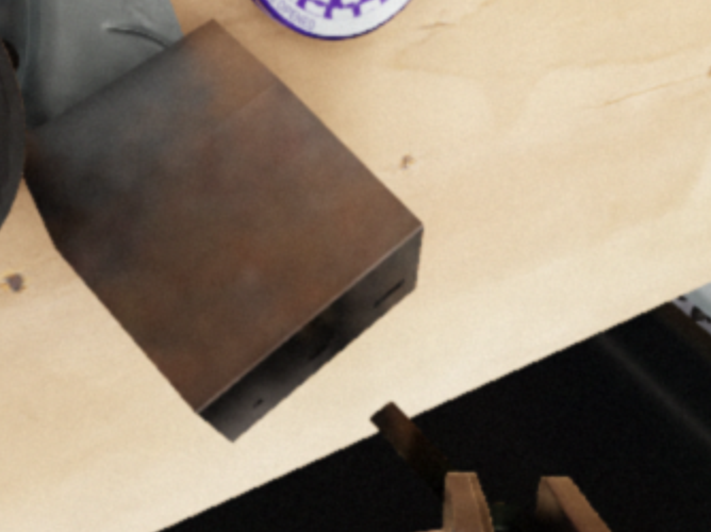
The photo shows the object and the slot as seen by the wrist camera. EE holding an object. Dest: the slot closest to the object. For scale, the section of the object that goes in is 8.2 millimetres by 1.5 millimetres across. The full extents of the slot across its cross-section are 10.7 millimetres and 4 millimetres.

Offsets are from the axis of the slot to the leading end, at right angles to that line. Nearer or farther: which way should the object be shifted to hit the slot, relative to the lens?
Nearer
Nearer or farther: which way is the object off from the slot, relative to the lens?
Farther
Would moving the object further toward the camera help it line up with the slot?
Yes
